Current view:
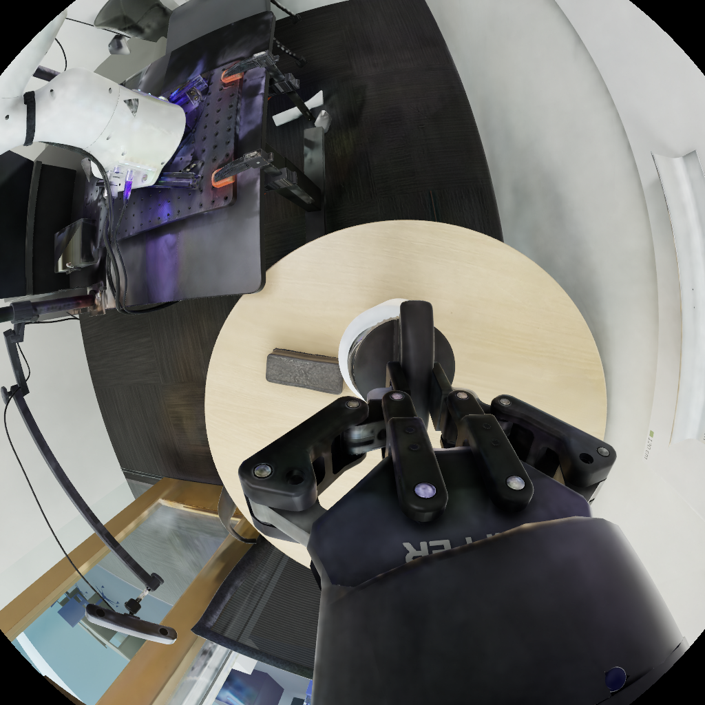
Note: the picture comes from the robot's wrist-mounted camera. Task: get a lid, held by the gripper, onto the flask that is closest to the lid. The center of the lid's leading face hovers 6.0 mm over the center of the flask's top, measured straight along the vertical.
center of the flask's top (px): (386, 369)
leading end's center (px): (401, 363)
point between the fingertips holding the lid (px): (412, 377)
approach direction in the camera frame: [0.19, -0.20, 0.96]
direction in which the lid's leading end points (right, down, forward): [0.03, -0.19, 0.98]
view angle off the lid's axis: 15°
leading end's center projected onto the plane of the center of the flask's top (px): (402, 361)
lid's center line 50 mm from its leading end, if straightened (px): (399, 384)
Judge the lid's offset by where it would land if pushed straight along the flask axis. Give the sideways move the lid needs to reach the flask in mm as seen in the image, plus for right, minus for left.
-11.7 mm
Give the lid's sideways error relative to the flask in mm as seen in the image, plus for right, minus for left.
+11.7 mm
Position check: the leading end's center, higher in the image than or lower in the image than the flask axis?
higher
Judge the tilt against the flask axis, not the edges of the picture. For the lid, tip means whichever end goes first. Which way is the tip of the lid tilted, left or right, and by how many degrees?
Left, 9 degrees
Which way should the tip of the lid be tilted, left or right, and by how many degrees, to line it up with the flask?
Right, 9 degrees
